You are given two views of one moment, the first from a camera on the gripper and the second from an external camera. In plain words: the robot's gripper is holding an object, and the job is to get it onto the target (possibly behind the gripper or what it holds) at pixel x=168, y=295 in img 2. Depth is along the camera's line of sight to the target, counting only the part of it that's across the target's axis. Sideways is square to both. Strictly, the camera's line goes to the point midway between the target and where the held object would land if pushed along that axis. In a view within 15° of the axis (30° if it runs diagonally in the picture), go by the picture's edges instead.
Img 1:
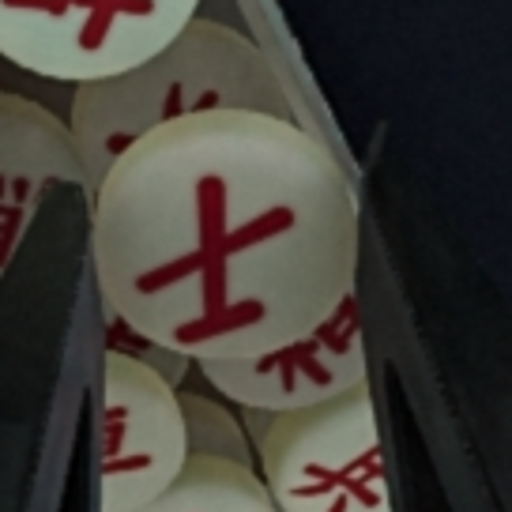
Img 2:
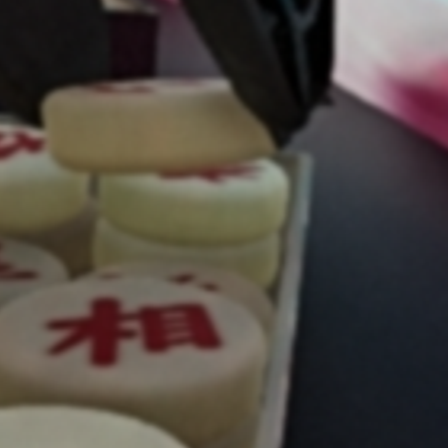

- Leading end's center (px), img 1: [224, 217]
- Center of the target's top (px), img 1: [188, 139]
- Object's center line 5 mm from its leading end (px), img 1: [225, 239]
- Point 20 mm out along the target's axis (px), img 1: [230, 218]
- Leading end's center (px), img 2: [172, 160]
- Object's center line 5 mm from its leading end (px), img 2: [167, 120]
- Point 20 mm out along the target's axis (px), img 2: [178, 148]
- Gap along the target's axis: 18.6 mm
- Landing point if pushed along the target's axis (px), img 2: [163, 296]
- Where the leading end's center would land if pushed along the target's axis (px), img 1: [186, 144]

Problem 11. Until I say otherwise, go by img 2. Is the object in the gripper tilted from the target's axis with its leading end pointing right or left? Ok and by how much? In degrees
Right, 9.3 degrees

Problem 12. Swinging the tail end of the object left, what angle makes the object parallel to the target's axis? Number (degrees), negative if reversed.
-9.3

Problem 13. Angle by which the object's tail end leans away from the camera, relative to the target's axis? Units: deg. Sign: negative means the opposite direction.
9.5
